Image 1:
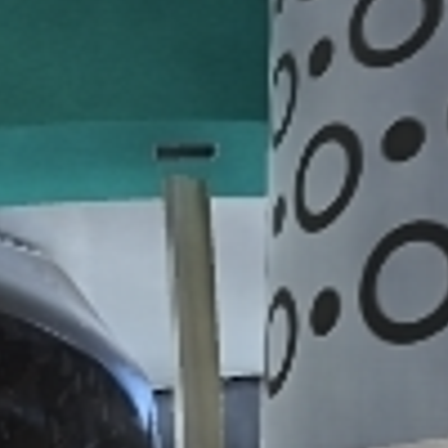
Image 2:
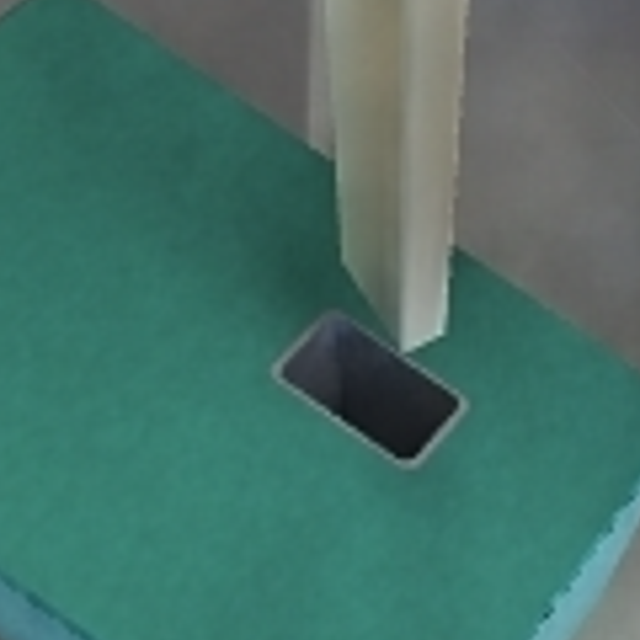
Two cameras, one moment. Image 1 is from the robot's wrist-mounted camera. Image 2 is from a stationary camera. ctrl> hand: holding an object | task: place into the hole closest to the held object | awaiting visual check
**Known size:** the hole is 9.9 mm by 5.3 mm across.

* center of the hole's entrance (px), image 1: [185, 152]
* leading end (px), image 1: [185, 180]
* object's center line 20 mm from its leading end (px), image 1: [193, 291]
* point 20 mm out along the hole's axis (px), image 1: [195, 259]
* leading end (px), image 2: [393, 294]
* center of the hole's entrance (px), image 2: [370, 387]
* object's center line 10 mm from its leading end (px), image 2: [393, 197]
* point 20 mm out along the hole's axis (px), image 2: [368, 217]
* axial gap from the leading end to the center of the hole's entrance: 6.9 mm
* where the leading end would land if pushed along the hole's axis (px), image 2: [391, 346]
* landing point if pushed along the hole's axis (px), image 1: [182, 144]

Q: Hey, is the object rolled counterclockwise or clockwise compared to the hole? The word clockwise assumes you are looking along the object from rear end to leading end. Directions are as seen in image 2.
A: clockwise

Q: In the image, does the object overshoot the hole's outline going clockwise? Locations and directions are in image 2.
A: Yes.

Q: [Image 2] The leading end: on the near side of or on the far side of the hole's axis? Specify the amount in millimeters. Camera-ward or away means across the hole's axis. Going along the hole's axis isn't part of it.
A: 2.8 mm to the far side

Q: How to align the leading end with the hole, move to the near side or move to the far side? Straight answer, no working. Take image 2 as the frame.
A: near side

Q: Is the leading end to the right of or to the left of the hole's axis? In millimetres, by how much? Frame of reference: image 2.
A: 1.2 mm right

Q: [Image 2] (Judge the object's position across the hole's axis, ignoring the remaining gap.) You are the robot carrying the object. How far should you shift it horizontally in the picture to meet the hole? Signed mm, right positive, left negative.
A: -1.2 mm

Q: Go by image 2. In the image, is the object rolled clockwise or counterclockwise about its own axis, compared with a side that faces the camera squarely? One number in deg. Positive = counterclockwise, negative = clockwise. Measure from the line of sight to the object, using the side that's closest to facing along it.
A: 30

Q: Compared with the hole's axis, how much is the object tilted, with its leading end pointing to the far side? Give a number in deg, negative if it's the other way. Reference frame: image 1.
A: 1
